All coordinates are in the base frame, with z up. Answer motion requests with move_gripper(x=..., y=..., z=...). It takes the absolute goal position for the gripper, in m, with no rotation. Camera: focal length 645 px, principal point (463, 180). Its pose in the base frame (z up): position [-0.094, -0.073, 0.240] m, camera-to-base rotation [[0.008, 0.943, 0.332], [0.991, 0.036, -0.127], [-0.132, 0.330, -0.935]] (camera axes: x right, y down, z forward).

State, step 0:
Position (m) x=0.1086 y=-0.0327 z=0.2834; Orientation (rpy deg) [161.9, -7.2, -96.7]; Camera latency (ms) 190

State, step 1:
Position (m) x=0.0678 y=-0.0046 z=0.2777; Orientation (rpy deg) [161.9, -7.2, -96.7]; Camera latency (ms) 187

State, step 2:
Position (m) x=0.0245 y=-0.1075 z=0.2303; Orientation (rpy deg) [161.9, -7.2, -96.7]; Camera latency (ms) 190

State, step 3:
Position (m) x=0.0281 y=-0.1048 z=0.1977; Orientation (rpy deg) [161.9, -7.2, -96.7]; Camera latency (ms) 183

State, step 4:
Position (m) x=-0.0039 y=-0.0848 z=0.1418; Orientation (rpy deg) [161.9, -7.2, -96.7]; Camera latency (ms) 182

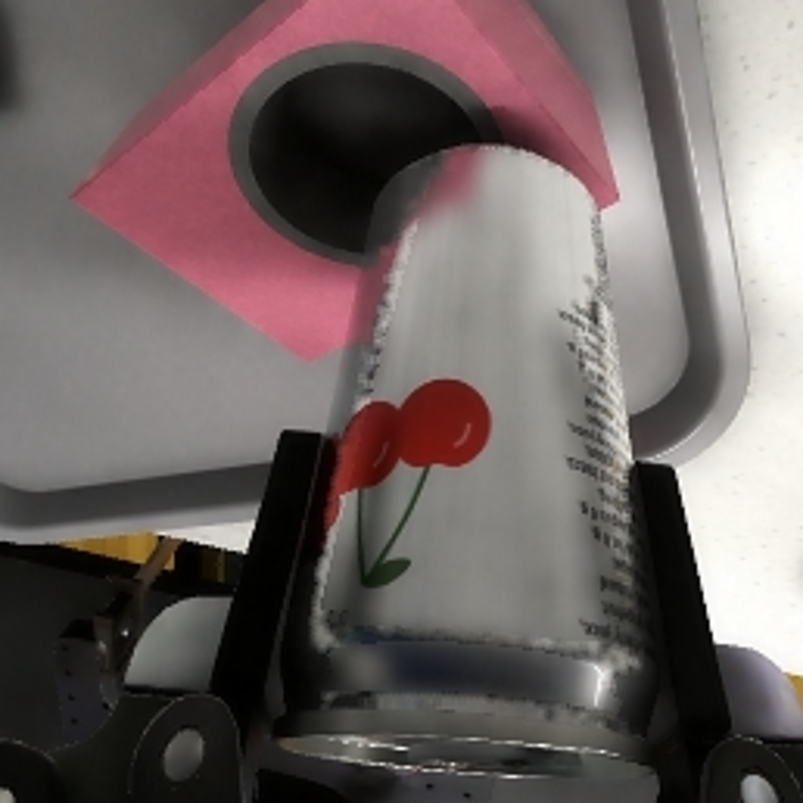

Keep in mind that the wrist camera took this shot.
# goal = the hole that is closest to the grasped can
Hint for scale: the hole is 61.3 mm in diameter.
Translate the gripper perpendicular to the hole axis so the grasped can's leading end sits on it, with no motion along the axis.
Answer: move_gripper(x=-0.0121, y=-0.1148, z=0.1476)
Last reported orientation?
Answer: [161.9, -7.2, -96.7]
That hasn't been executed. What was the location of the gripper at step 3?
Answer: x=0.0281 y=-0.1048 z=0.1977
